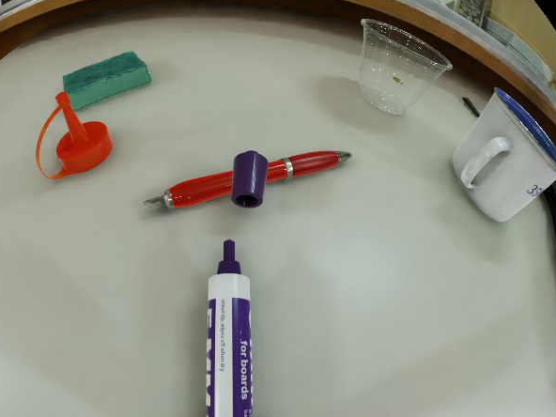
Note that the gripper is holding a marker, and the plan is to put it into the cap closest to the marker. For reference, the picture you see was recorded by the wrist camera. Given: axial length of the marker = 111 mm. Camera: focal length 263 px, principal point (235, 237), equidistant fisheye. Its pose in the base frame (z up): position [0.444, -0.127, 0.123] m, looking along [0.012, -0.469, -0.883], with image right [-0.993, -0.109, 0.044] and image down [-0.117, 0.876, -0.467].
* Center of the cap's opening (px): (246, 200)
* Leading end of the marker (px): (229, 238)
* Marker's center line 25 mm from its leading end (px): (229, 293)
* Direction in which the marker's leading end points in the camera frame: [-0.01, -0.89, 0.46]
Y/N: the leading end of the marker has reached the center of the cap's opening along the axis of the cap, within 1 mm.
No
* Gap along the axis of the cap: 22 mm
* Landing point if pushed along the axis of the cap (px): (234, 196)
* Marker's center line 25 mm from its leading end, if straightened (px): (221, 294)
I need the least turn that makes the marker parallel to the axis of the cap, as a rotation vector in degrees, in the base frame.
[-6, -1, -7]
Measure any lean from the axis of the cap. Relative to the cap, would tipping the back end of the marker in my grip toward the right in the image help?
No
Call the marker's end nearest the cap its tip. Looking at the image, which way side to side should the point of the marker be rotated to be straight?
Right
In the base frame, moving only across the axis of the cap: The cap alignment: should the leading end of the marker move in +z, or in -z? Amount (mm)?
-z, 3 mm
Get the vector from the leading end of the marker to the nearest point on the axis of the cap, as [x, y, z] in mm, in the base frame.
[-6.0, -0.4, -3.1]
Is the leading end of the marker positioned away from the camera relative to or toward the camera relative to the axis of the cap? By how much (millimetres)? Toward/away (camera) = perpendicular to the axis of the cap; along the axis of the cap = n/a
Toward, 3 mm
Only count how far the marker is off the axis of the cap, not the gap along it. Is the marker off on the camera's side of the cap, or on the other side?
the camera's side
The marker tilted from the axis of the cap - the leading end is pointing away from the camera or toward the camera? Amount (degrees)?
Away, 6°
